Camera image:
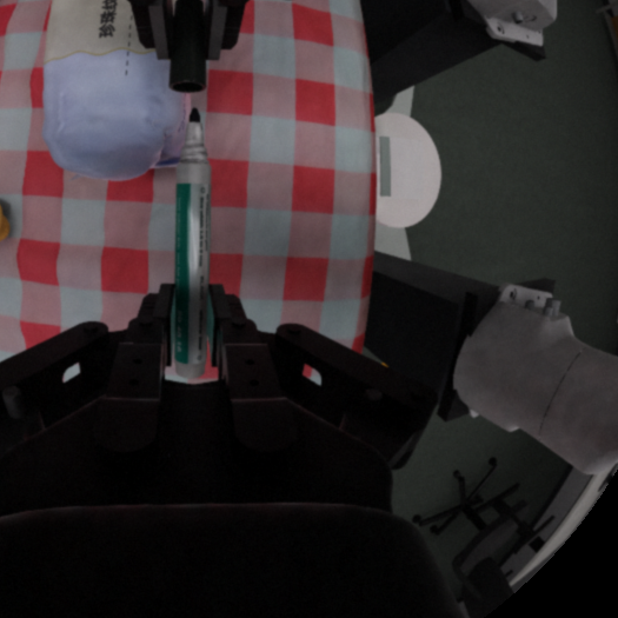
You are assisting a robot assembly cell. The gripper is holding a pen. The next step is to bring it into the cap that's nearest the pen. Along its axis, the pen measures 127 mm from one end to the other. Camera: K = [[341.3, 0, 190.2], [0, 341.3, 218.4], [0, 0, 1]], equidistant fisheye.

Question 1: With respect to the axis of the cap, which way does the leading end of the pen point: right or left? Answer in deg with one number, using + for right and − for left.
0
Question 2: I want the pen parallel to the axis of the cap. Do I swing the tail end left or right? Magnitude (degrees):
0 degrees
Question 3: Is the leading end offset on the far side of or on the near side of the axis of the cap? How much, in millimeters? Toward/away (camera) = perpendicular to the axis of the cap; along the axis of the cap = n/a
far side, 11.6 mm
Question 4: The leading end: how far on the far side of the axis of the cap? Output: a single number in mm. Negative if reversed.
11.6
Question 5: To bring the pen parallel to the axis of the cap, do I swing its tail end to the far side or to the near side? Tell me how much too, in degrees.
far side, 1 degree
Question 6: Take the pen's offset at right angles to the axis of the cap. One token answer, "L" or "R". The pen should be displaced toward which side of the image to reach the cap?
L
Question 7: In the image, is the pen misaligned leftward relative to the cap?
No
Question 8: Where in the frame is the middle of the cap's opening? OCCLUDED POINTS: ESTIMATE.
(187, 87)
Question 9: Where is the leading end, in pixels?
(194, 107)
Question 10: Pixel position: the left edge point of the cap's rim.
(172, 87)
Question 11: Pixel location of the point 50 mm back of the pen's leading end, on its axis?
(193, 216)
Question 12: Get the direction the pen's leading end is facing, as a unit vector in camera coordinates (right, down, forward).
[0.02, -1.00, -0.05]
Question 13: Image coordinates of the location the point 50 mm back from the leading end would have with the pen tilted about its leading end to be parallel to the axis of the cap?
(193, 216)
